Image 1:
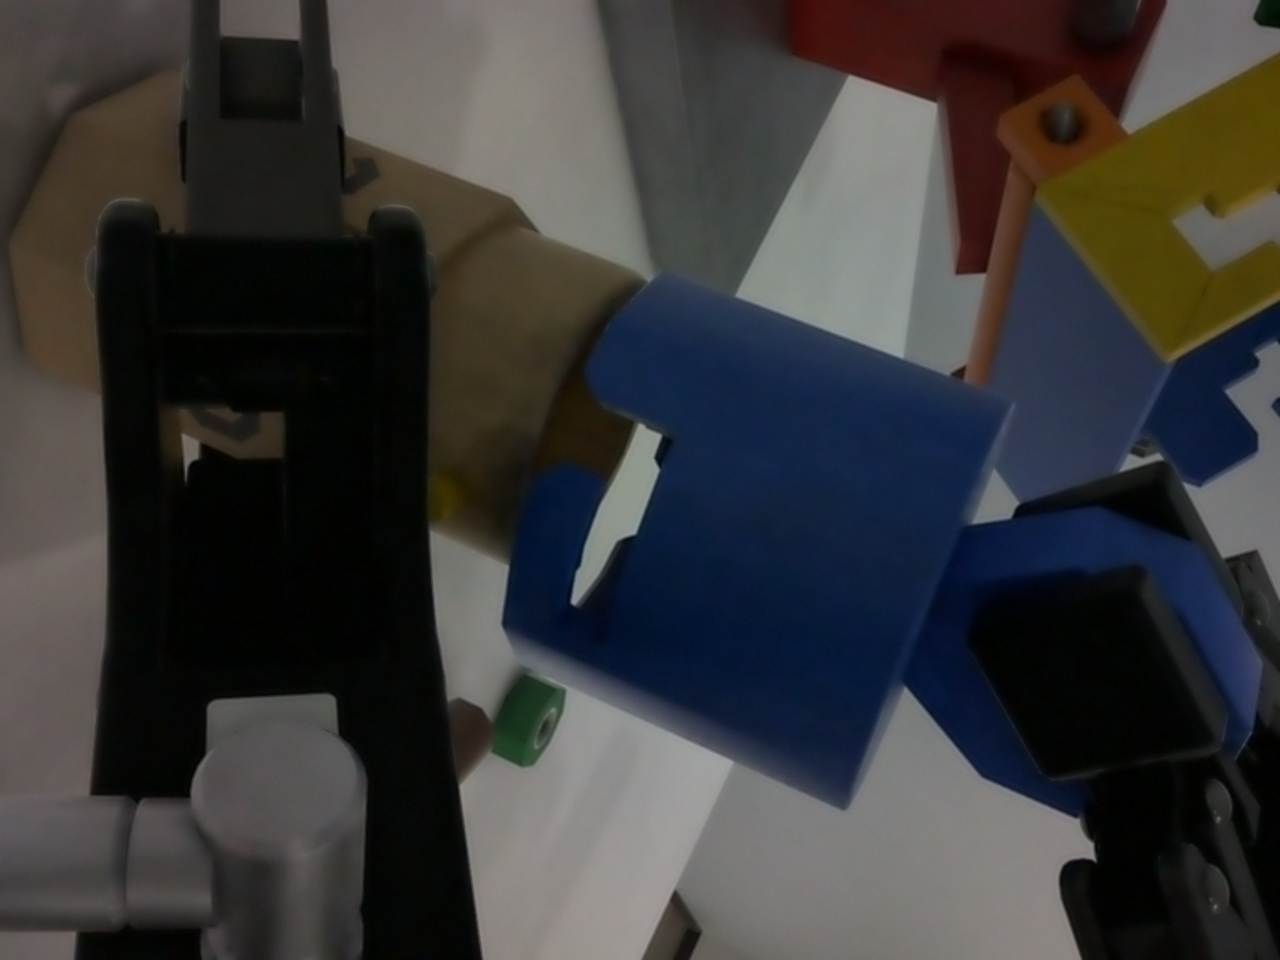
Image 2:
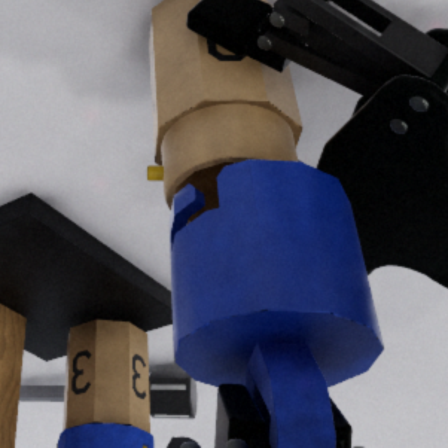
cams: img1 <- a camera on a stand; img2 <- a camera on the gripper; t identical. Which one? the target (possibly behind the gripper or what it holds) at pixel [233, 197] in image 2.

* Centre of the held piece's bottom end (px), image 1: x=603, y=467
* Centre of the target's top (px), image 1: x=593, y=427
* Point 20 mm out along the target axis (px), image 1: x=742, y=489
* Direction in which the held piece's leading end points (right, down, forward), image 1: [-0.90, -0.37, 0.24]
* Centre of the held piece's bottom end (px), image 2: x=257, y=211
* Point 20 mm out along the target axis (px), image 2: x=241, y=260
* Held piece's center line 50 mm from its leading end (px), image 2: x=281, y=394
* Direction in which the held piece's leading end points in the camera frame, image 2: [0.04, -0.74, 0.68]
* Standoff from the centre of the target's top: 4.6 mm
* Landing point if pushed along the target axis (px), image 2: x=255, y=197
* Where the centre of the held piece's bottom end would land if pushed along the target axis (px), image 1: x=569, y=453

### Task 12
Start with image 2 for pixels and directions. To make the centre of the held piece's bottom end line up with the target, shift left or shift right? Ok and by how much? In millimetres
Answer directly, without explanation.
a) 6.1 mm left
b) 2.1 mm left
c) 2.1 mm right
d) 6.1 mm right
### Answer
a

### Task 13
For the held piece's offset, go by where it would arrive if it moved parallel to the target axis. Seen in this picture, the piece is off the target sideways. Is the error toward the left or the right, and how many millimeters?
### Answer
Toward the right, 6.1 mm

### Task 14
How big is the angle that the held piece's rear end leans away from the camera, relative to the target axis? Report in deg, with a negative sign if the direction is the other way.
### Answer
0

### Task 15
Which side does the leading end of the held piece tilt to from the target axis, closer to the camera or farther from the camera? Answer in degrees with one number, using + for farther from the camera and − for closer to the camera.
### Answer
0

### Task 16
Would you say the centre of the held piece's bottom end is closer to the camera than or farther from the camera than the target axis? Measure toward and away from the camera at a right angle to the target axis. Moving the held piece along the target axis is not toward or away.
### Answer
Farther
